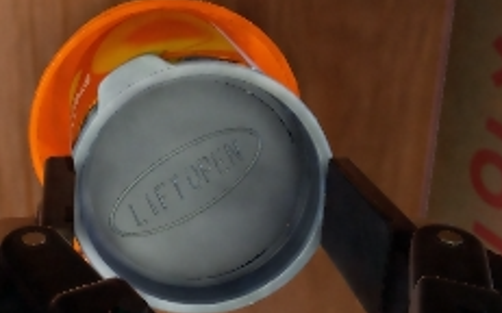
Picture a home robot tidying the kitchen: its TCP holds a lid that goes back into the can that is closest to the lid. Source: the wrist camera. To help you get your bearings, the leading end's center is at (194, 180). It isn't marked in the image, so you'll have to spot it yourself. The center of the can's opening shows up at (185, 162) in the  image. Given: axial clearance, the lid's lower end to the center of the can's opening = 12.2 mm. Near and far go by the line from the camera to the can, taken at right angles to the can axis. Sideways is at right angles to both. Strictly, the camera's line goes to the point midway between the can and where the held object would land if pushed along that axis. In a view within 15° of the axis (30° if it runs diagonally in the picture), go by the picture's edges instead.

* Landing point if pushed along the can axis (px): (186, 160)
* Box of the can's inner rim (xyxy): [76, 57, 296, 259]
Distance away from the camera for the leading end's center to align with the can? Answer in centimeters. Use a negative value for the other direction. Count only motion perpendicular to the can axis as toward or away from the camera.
+0.04
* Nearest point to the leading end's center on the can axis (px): (194, 182)
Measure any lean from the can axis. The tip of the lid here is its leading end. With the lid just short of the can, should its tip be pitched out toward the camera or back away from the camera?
Out toward the camera
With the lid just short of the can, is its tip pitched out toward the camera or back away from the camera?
Back away from the camera
